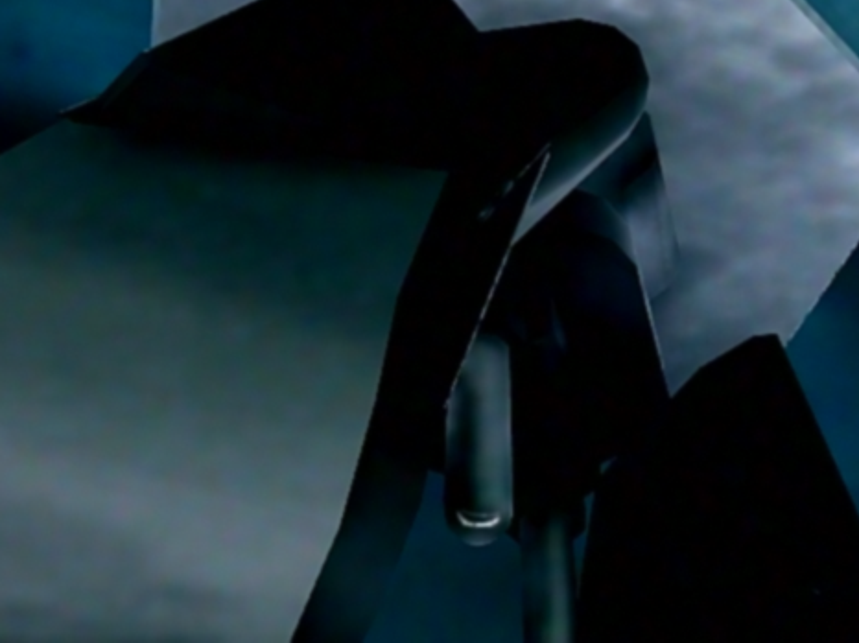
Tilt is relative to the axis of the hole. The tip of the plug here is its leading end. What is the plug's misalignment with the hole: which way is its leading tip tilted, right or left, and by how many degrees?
Left, 2 degrees
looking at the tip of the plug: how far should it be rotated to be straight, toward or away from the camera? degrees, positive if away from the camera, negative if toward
-7°
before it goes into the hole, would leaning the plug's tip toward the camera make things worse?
no
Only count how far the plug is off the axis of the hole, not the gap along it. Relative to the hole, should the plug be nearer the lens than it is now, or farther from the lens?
Nearer
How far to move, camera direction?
5 mm toward the camera.
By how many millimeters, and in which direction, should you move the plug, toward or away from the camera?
5 mm toward the camera
